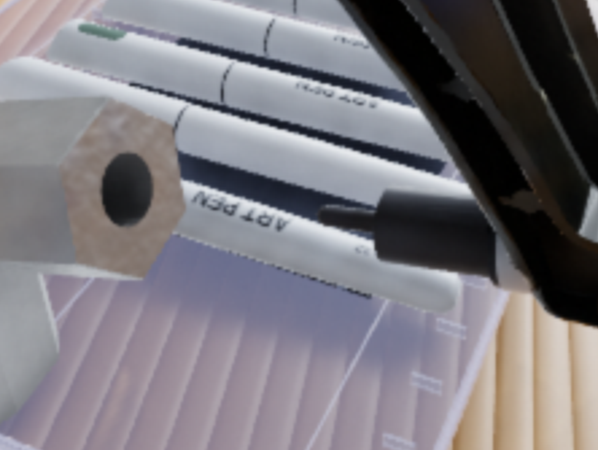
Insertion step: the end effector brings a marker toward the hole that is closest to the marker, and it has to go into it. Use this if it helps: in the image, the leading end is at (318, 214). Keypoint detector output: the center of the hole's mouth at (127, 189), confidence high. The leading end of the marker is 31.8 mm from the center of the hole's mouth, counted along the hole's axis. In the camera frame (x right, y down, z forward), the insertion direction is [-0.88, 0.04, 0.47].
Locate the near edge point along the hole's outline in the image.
(100, 188)

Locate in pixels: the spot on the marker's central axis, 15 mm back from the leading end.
(432, 228)

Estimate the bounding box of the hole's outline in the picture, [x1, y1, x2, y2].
[101, 152, 152, 227]

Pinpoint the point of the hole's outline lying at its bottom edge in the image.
(126, 227)

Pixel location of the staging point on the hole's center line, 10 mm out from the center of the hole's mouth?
(184, 190)

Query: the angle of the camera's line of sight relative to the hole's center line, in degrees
48

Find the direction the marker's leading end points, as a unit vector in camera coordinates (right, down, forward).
[-0.91, -0.05, 0.41]

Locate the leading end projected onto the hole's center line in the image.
(323, 191)

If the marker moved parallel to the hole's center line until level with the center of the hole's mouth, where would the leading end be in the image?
(121, 209)

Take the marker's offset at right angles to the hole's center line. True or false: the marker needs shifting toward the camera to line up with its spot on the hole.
False

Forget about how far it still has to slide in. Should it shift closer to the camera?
No

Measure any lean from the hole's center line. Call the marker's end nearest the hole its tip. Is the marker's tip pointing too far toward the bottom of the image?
No

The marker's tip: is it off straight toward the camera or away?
Toward, by 4°.

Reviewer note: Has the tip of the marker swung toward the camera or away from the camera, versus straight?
The tip has swung 4° toward the camera.

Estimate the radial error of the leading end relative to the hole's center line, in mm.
3.0
